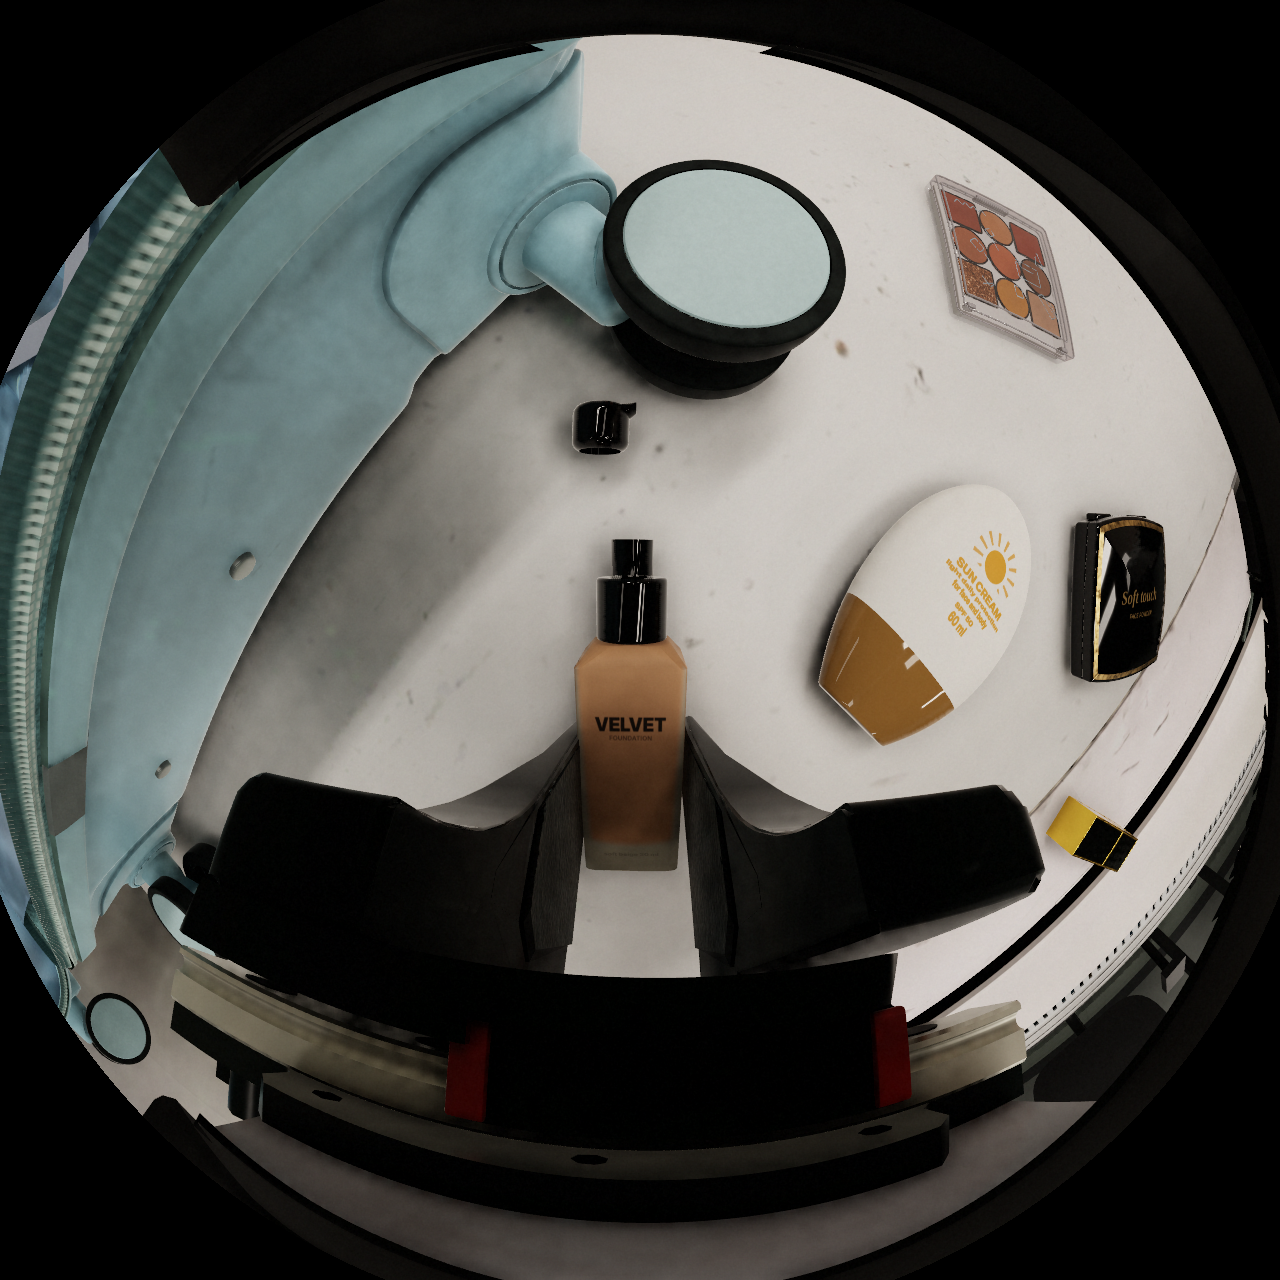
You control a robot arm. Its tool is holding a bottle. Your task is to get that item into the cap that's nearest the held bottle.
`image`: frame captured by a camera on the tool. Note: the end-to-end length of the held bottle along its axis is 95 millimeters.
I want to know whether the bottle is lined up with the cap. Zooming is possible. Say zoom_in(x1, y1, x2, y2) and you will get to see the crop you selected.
zoom_in(500, 390, 790, 680)
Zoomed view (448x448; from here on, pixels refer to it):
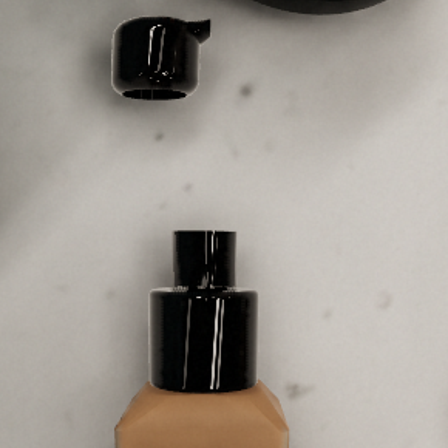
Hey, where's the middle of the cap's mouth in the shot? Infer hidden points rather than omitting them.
(154, 94)
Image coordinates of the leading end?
(204, 231)
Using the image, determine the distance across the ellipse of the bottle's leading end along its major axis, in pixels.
66 px
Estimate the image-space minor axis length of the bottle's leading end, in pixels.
2 px
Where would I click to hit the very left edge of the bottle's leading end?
(171, 231)
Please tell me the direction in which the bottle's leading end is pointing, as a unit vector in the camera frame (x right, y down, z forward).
[0.00, -0.98, -0.19]
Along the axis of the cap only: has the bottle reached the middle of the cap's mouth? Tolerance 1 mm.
No
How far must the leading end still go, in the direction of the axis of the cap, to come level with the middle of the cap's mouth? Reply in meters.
0.0236 m
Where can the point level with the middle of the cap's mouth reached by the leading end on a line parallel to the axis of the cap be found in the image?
(207, 97)
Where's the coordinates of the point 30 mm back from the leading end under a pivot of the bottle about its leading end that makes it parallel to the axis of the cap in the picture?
(200, 400)
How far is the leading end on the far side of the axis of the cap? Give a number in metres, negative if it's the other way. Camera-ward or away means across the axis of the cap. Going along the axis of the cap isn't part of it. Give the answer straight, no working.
0.0014
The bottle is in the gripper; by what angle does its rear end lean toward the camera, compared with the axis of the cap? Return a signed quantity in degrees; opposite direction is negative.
1.6
